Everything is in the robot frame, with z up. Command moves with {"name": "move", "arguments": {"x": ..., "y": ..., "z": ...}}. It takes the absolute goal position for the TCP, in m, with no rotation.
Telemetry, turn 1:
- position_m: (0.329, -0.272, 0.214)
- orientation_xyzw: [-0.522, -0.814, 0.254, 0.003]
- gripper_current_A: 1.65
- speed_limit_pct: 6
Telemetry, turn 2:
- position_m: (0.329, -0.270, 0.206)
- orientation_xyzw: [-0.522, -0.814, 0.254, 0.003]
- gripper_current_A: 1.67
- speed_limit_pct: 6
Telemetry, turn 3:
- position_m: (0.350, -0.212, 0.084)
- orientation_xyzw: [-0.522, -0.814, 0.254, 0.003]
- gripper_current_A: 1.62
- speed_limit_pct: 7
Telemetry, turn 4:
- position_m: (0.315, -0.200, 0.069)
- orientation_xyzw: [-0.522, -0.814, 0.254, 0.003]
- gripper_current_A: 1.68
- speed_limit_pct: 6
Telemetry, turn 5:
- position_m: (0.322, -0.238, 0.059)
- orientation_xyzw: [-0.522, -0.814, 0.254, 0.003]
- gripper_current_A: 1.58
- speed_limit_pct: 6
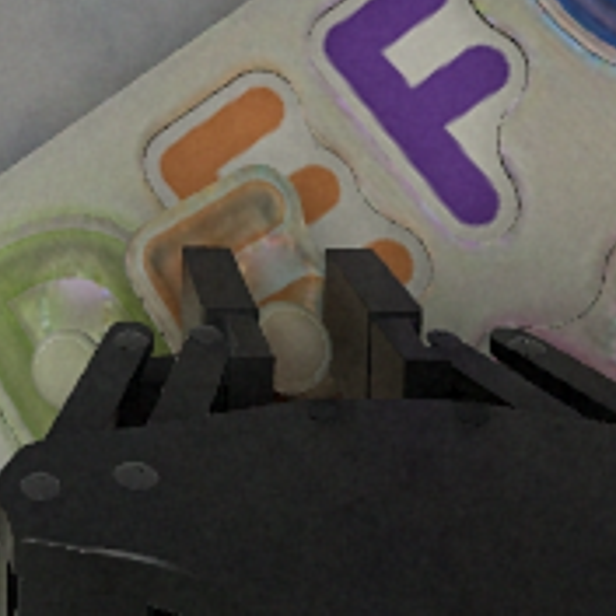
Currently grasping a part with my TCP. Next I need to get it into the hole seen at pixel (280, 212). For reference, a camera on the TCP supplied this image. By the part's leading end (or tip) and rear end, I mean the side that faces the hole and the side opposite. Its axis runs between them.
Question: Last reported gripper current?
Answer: 1.58 A
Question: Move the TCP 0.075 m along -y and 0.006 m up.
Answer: {"name": "move", "arguments": {"x": 0.322, "y": -0.313, "z": 0.065}}
